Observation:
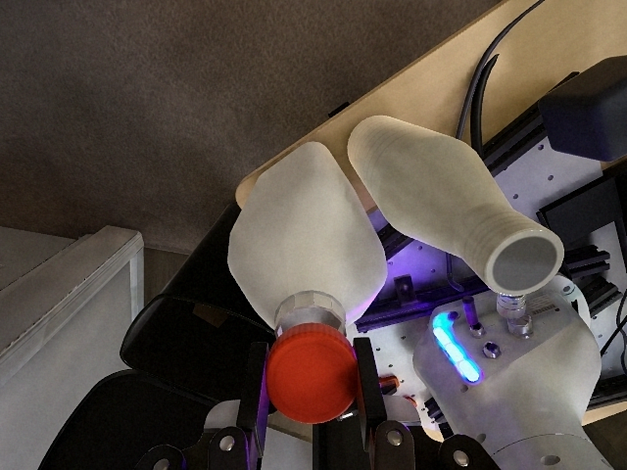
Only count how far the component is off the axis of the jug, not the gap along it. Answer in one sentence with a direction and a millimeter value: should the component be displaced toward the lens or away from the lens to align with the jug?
It should be displaced 6.9 mm toward the lens.
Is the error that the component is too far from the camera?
Yes
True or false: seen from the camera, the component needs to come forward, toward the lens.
True
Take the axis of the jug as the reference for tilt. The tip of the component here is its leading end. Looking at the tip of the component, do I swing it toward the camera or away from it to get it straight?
Toward
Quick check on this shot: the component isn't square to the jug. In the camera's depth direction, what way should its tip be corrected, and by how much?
Toward the camera, 19.6°
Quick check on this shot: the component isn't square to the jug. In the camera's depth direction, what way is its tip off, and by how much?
Away from the camera, 19.6°
